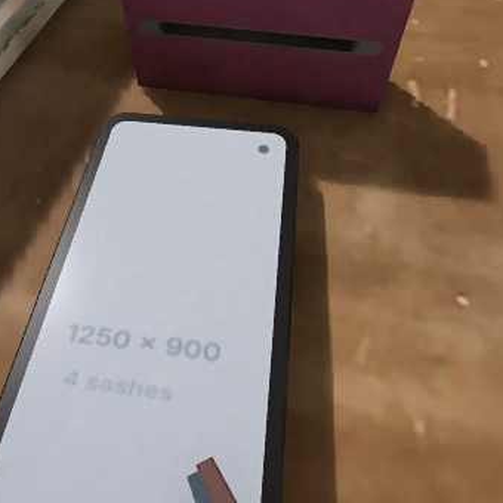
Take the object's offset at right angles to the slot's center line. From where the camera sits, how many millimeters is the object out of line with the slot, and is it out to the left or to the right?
14.6 mm, to the left
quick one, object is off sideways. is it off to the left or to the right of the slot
to the left
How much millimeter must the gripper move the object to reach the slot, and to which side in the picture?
14.6 mm to the right
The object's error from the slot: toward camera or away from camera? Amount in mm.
Away from camera, 25.8 mm.
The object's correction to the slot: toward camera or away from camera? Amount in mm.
Toward camera, 25.8 mm.
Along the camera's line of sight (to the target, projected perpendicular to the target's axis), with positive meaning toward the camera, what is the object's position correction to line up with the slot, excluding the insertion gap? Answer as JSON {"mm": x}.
{"mm": 25.8}
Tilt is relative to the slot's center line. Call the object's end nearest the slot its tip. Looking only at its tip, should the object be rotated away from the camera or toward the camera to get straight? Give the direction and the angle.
Toward the camera, 6°
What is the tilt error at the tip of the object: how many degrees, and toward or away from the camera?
6° away from the camera
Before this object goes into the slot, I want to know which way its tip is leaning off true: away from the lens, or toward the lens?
Away from the lens
